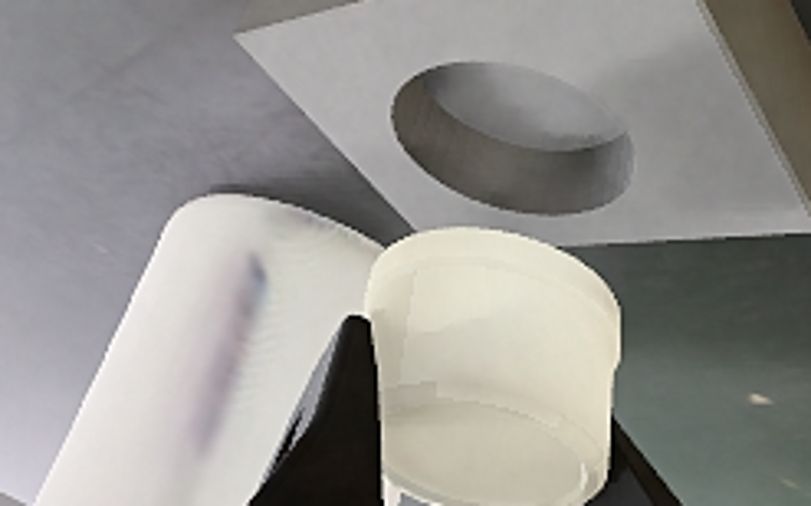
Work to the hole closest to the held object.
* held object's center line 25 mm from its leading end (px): [475, 458]
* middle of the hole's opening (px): [509, 144]
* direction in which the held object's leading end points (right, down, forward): [0.19, -0.65, 0.73]
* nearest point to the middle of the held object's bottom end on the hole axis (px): [471, 292]
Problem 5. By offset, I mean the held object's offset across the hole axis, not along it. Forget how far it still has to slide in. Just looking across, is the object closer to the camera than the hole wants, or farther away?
farther away
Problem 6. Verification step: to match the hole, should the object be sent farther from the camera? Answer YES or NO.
NO
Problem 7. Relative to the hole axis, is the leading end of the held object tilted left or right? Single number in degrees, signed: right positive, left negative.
-6
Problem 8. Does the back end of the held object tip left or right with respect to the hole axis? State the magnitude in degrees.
right, 6°
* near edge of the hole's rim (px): [527, 66]
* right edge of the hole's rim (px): [636, 177]
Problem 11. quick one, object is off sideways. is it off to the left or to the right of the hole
to the right
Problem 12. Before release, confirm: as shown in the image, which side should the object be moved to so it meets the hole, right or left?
Left
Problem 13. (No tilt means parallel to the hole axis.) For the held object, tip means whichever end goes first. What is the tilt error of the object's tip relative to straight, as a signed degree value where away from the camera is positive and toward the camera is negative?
+9°
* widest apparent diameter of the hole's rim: 251 px
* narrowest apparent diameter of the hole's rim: 143 px
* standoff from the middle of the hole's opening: 29.1 mm
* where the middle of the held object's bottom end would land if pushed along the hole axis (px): [527, 156]
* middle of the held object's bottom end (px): [491, 304]
